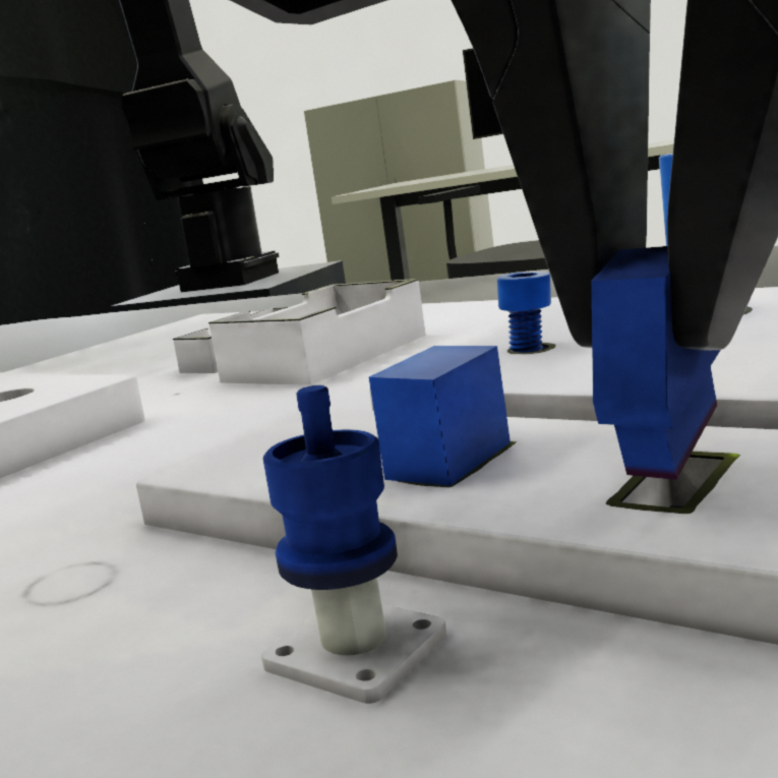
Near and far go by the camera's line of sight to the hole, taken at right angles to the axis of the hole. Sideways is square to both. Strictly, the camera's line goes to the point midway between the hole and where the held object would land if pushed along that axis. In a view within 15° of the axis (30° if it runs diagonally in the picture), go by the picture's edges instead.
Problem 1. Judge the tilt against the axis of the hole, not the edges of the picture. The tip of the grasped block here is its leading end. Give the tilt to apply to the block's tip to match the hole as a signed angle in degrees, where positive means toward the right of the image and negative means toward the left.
-5.0°
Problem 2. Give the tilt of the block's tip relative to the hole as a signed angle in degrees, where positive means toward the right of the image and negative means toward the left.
+5.0°
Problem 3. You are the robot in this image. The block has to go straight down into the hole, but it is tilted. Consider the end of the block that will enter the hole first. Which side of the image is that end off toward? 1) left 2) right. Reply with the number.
2
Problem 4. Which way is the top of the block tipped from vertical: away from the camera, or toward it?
toward
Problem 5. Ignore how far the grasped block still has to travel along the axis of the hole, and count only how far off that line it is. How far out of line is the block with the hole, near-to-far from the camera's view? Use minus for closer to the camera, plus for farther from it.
-4.5 mm
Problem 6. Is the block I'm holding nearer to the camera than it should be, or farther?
It's nearer than it should be.
